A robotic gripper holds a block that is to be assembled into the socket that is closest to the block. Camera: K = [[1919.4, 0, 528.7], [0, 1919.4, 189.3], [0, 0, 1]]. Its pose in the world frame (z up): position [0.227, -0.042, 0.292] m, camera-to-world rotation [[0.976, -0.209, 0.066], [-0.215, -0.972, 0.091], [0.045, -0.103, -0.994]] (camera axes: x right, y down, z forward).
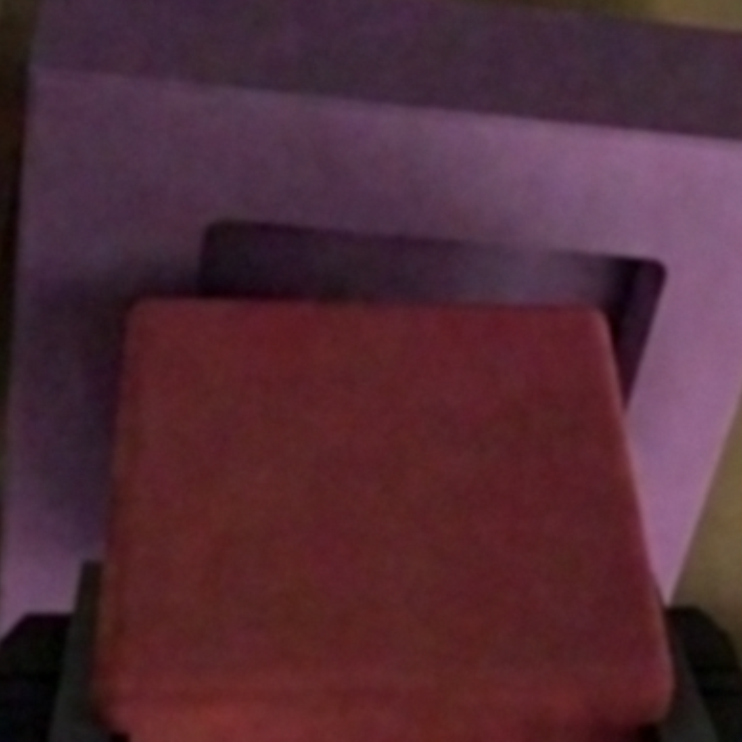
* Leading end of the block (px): (358, 462)
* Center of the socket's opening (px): (405, 416)
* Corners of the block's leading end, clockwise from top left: (130, 289), (604, 297), (549, 608), (136, 611)
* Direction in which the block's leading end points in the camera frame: [-0.10, -0.61, 0.78]
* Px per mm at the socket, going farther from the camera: 6.4
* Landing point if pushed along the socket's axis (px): (356, 426)
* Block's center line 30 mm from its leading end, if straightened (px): (368, 673)
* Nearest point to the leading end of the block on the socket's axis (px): (408, 452)
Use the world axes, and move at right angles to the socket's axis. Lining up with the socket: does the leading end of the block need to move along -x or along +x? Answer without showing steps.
+x
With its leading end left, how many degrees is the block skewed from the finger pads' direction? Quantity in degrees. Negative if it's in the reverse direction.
-0.1
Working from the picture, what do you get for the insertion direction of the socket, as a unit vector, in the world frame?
[0.07, 0.67, -0.74]
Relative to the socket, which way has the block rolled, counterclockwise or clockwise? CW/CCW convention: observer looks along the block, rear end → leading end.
Counterclockwise
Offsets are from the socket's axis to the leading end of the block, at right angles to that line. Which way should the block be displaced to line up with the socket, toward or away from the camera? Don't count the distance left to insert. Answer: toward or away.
toward
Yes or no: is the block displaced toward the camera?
No
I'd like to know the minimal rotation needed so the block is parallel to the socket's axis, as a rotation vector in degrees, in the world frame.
[-2, 1, 0]
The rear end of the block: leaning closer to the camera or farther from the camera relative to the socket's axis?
Farther
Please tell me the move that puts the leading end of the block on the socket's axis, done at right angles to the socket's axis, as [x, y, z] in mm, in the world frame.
[5.8, -0.1, 0.4]
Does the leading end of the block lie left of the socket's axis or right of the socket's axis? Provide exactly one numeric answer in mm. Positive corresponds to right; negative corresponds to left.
-5.7
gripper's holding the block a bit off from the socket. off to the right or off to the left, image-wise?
to the left
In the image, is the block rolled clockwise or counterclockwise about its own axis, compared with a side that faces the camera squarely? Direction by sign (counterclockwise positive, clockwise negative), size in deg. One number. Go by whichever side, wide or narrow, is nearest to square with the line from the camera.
-5.0
